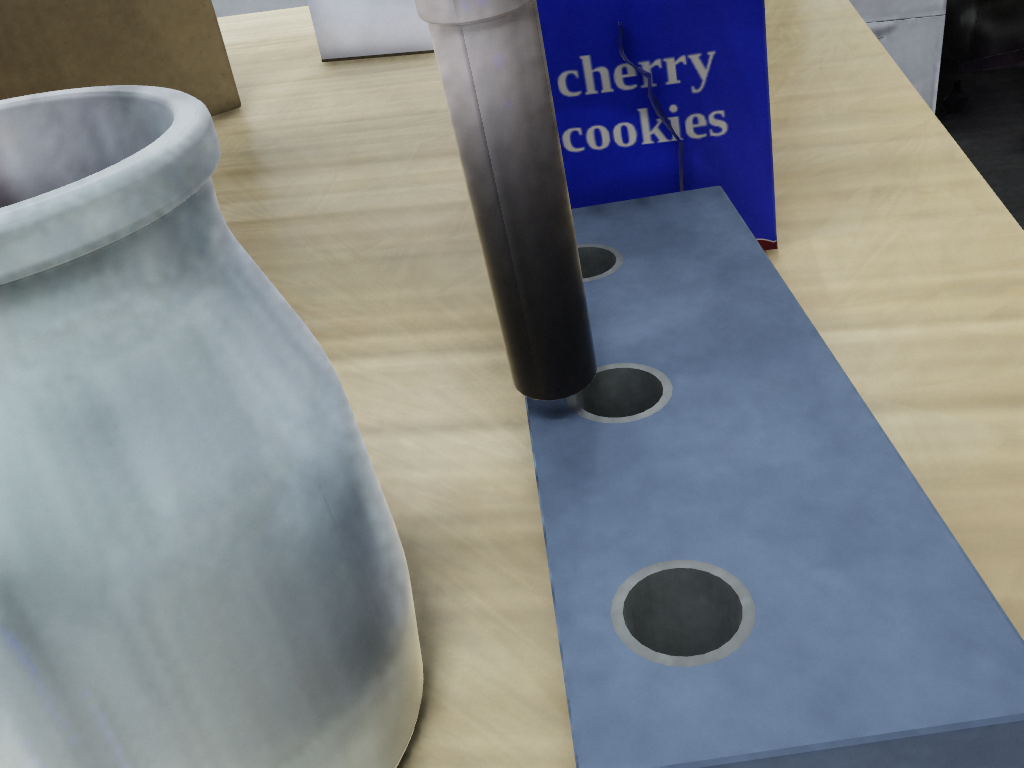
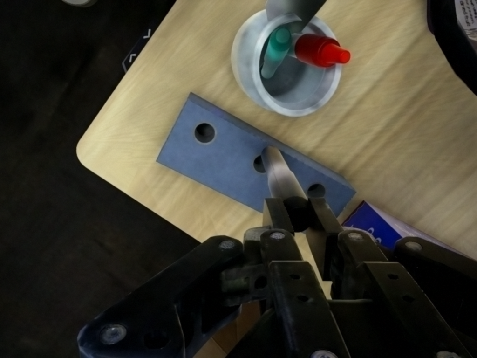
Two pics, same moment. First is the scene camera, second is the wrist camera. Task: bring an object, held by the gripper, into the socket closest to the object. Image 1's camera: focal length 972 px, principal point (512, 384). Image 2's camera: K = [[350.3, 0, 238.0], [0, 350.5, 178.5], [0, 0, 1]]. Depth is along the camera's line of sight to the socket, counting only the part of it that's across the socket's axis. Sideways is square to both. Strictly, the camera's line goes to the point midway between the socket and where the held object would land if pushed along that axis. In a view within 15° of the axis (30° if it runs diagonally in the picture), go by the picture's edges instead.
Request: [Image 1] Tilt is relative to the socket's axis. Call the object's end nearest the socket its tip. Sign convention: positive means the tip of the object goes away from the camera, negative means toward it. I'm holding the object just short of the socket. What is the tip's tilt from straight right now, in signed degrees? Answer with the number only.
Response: 5
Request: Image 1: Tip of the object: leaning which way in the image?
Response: Right
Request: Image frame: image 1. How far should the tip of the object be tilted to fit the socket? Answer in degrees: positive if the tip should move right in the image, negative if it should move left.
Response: -3°
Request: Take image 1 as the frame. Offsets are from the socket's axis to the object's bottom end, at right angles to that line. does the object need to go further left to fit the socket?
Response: no
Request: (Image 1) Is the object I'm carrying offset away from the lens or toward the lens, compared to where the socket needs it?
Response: It's offset toward the lens.
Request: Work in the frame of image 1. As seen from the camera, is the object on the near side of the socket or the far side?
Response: near
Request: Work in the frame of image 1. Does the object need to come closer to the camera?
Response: No.
